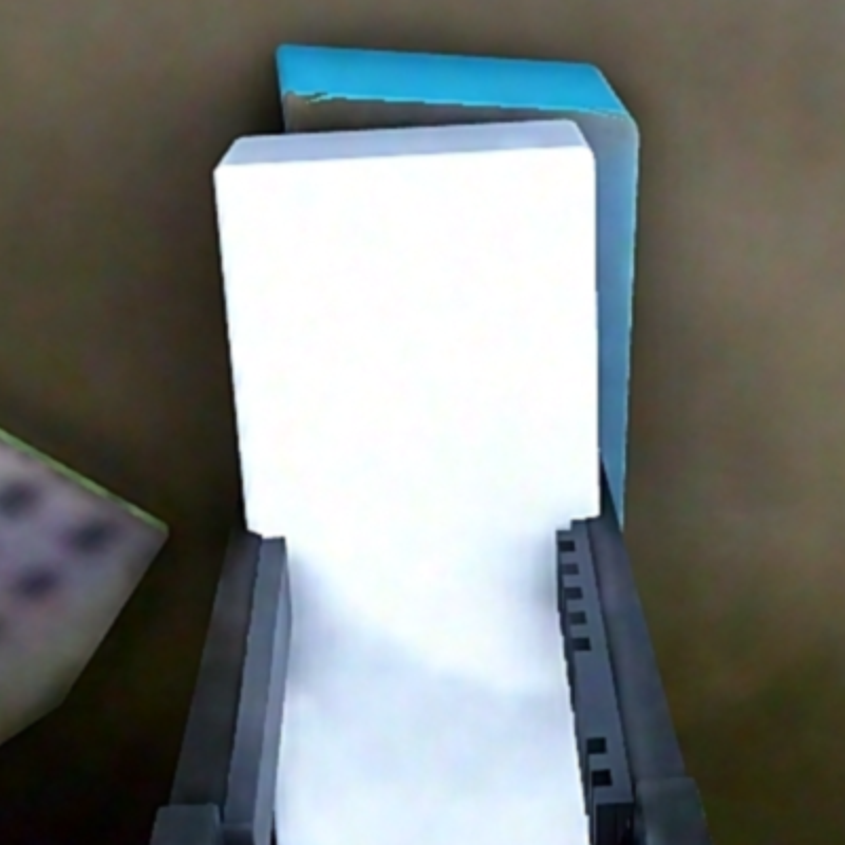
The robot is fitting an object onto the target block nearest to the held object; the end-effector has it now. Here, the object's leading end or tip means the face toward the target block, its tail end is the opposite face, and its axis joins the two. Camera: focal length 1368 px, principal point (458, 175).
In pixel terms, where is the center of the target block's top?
(477, 416)
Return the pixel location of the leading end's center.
(428, 494)
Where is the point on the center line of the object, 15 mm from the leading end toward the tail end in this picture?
(428, 545)
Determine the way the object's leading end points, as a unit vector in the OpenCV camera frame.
[-0.02, -0.22, 0.97]
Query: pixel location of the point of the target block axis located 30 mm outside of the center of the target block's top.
(519, 552)
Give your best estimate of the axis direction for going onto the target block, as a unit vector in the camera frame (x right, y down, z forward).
[-0.17, -0.45, 0.87]
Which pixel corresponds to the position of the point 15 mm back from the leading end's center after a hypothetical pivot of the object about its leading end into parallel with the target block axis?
(445, 569)
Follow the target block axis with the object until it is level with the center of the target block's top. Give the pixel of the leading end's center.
(410, 421)
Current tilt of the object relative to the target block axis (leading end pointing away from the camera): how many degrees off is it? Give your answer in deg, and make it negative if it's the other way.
+16.1
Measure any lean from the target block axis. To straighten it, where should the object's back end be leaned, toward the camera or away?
It should be leaned away from the camera.
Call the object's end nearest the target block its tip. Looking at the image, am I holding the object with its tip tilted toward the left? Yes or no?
No
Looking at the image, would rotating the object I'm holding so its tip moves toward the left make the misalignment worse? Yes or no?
No
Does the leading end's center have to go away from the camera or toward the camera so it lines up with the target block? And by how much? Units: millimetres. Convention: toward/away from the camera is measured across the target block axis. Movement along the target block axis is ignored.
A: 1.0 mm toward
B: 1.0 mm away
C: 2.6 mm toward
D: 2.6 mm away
D
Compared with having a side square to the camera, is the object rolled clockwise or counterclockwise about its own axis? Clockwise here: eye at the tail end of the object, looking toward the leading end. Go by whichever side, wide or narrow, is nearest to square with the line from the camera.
Counterclockwise
